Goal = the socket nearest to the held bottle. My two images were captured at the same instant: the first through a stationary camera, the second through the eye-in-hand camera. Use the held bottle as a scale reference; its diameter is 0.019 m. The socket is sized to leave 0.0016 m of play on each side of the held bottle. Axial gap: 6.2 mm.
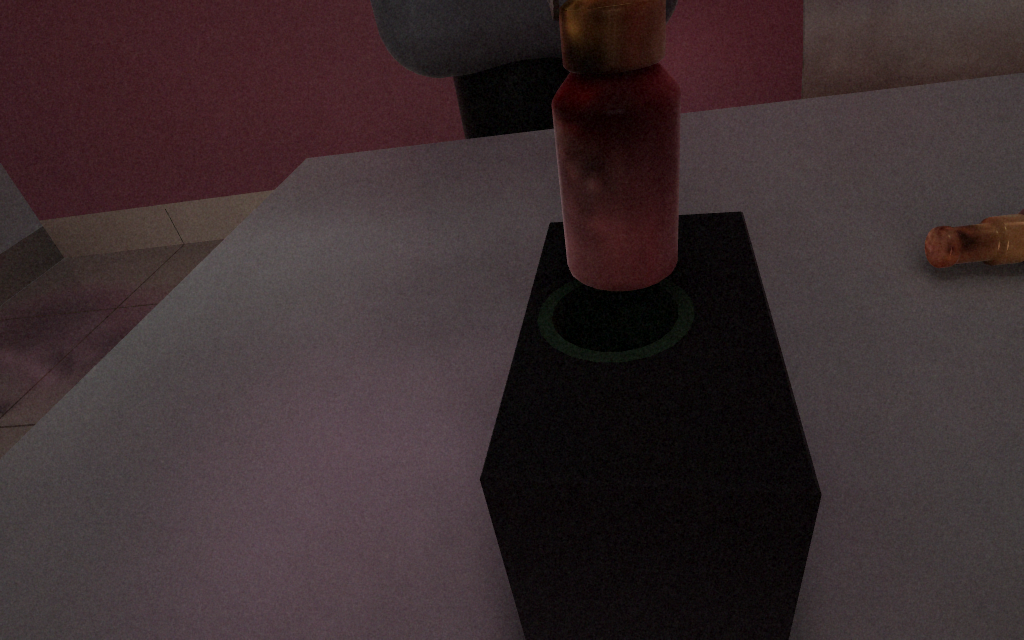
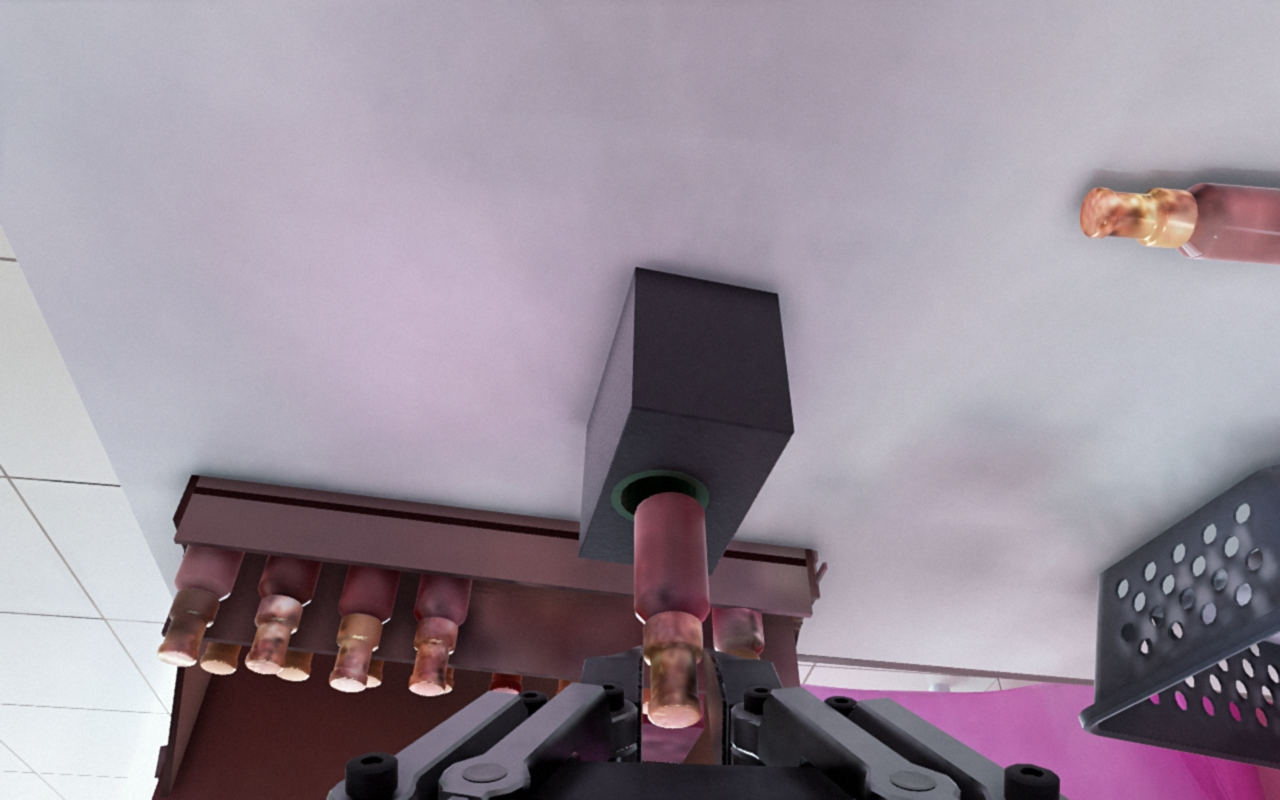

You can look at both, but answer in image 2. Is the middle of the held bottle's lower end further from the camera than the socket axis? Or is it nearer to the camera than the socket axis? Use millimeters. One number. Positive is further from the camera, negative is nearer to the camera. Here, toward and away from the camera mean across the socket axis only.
-4
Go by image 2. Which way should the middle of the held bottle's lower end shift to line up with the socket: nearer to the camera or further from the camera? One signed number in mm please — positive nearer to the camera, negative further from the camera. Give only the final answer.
-4
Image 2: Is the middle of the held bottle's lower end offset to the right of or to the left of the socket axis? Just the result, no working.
right
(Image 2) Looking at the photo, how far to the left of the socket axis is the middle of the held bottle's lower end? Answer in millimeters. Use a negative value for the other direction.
-3
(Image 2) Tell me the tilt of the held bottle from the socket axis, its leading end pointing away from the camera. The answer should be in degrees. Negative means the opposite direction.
1
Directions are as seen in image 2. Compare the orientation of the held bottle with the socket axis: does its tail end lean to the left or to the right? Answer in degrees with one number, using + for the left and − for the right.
-1
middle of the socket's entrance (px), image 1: x=614, y=312
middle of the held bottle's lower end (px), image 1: x=622, y=269
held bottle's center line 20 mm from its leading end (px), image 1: x=617, y=159
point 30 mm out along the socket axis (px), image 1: x=602, y=148
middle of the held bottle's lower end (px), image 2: x=669, y=509
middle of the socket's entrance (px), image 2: x=660, y=499
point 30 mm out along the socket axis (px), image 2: x=659, y=595
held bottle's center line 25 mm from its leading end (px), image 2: x=672, y=591
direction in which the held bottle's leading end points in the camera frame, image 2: [-0.01, -0.74, 0.67]
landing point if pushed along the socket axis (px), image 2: x=669, y=491
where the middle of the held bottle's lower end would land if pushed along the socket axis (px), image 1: x=623, y=297
